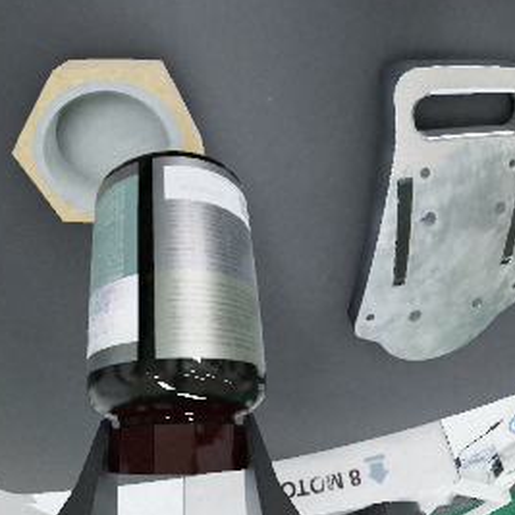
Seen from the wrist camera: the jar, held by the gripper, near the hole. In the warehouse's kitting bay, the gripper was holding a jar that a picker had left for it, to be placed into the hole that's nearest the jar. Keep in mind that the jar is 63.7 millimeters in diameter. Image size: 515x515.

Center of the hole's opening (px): x=105, y=151
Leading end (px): x=169, y=194
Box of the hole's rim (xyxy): [43, 90, 170, 206]
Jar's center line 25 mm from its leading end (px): x=171, y=243
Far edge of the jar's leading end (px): x=155, y=230
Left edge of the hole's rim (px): x=43, y=144
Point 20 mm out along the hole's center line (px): x=100, y=166
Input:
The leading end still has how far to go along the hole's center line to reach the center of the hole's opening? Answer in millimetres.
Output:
Unclear at this size: about 33 to 56 mm. A closer look would help.
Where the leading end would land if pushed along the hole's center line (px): x=169, y=157
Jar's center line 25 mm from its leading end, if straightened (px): x=170, y=223
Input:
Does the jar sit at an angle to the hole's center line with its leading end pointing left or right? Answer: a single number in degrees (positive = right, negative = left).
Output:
-6
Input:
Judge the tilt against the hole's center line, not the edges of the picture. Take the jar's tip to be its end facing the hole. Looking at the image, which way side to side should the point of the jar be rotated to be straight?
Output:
Right
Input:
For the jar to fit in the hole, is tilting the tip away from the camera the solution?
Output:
Yes
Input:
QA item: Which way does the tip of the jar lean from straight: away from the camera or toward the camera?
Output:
The tip leans 25° toward the camera.
